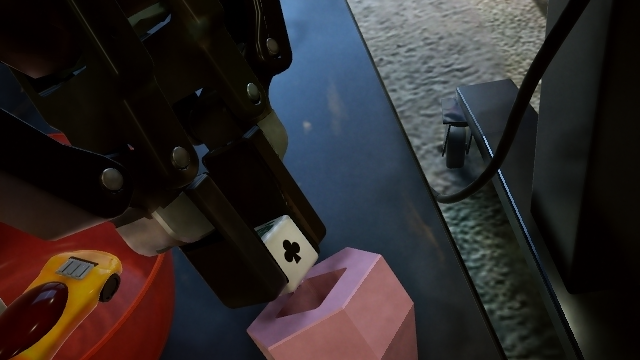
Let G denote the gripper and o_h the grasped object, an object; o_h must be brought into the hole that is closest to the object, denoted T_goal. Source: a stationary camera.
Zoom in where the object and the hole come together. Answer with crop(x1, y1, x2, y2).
crop(250, 200, 410, 360)
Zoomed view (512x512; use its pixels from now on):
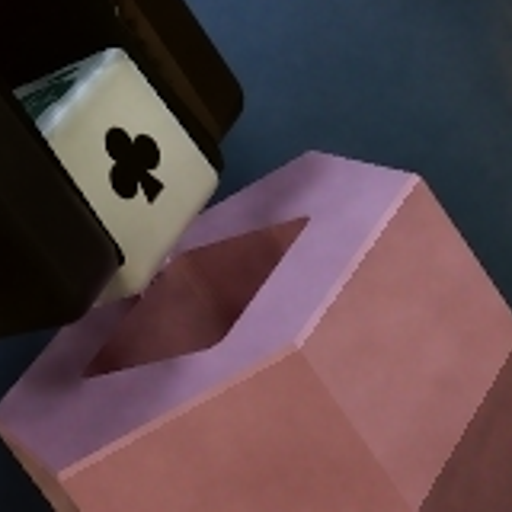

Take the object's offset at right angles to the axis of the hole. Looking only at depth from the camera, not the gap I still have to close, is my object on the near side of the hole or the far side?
It's on the far side.

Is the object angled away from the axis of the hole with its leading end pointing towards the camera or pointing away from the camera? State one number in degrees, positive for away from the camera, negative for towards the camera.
1

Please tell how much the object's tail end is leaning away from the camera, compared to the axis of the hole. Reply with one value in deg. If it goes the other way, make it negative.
-1

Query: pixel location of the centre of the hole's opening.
(195, 297)

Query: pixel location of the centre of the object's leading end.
(126, 257)

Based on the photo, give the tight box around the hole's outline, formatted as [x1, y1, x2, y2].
[71, 211, 318, 382]

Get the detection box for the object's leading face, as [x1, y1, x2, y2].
[19, 178, 232, 336]

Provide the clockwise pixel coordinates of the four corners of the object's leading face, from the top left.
(108, 222), (232, 178), (145, 297), (19, 336)

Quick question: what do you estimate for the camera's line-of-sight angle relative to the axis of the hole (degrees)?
71 degrees

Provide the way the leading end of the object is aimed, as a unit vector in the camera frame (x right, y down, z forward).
[0.57, 0.79, 0.22]

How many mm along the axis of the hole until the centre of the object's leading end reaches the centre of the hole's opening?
6.2 mm

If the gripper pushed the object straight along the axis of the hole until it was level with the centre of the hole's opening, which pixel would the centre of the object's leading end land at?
(165, 312)
